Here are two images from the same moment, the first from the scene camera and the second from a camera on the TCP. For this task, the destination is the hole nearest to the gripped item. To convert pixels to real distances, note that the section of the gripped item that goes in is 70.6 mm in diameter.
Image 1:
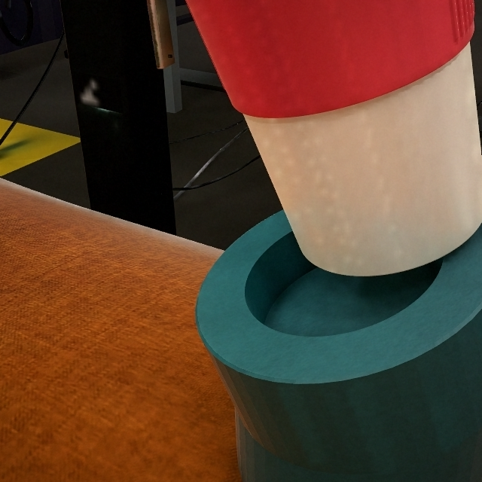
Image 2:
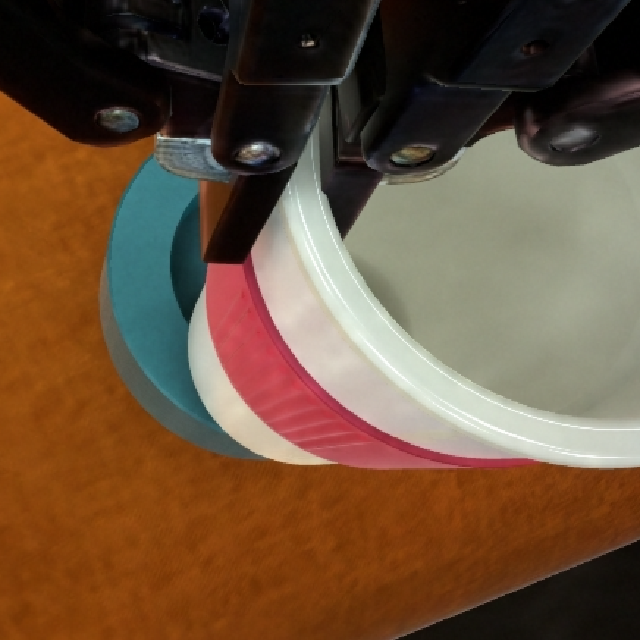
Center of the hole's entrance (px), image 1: (340, 266)
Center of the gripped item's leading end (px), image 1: (389, 219)
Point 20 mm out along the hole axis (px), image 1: (325, 220)
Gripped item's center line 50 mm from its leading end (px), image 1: (356, 95)
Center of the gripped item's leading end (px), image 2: (300, 350)
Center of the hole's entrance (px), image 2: (285, 267)
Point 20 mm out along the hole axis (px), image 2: (301, 248)
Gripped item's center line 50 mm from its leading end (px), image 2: (351, 313)
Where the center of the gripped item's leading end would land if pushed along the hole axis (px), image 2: (297, 351)
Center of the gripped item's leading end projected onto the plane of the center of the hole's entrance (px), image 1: (390, 225)

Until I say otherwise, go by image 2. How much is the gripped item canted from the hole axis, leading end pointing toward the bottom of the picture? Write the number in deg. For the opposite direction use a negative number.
-1

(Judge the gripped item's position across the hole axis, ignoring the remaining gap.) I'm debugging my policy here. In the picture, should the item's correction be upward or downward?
Upward

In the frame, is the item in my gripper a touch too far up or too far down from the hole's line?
down

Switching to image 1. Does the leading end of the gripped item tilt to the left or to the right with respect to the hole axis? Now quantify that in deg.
0 degrees
